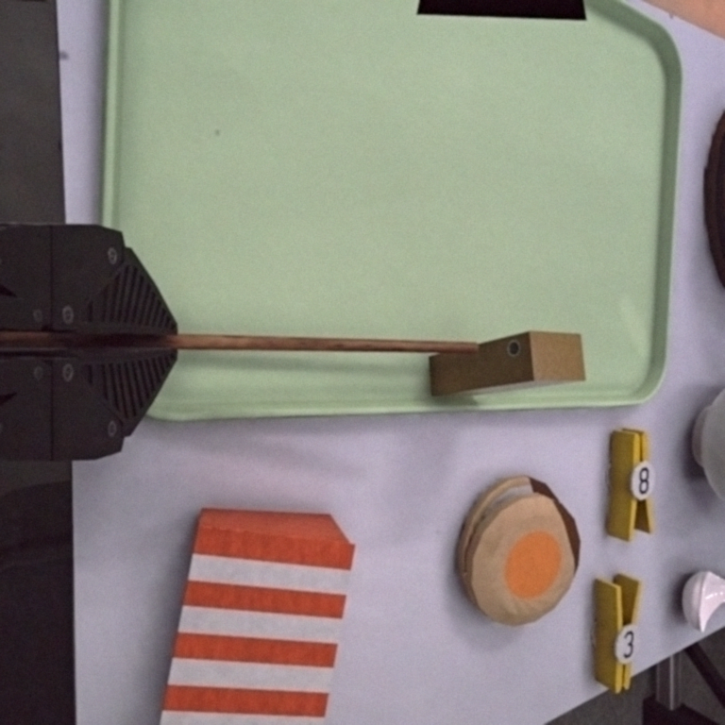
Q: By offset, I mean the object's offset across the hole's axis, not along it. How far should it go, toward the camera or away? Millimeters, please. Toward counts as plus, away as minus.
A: +8.2 mm
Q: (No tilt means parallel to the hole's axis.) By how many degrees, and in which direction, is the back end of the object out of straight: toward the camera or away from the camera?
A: 13°, away from the camera
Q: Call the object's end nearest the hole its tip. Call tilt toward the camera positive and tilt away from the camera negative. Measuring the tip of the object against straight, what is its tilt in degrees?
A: +13°
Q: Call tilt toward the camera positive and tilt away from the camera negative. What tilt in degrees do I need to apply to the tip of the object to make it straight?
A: -13°
